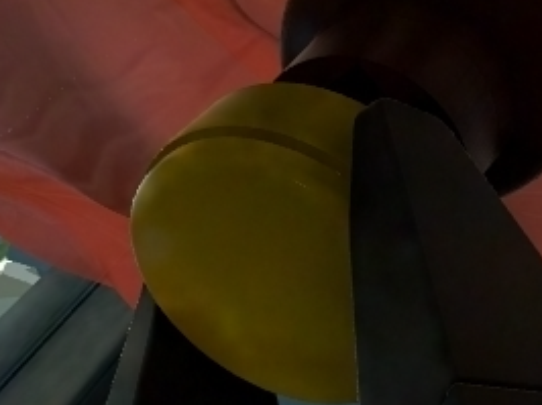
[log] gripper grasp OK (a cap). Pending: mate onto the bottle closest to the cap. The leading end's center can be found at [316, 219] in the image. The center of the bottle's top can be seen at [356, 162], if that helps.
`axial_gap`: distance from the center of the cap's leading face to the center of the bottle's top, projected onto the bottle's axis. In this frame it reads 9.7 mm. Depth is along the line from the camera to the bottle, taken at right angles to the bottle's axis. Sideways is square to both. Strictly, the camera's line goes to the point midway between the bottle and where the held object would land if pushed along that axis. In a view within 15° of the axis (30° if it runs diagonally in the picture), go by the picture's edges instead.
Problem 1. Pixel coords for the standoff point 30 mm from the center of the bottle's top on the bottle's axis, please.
[249, 307]
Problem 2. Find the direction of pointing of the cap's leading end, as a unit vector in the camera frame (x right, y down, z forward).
[0.44, -0.60, 0.67]
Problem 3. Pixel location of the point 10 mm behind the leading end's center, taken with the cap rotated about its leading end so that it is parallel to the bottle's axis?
[281, 267]
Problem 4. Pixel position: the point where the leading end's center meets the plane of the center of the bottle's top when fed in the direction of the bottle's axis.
[346, 178]
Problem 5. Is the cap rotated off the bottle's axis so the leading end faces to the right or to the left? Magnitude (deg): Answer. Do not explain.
0°
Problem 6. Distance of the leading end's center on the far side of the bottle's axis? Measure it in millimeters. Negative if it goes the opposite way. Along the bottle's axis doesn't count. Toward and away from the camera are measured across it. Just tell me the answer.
3.4
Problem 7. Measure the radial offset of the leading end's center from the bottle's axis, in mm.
3.4
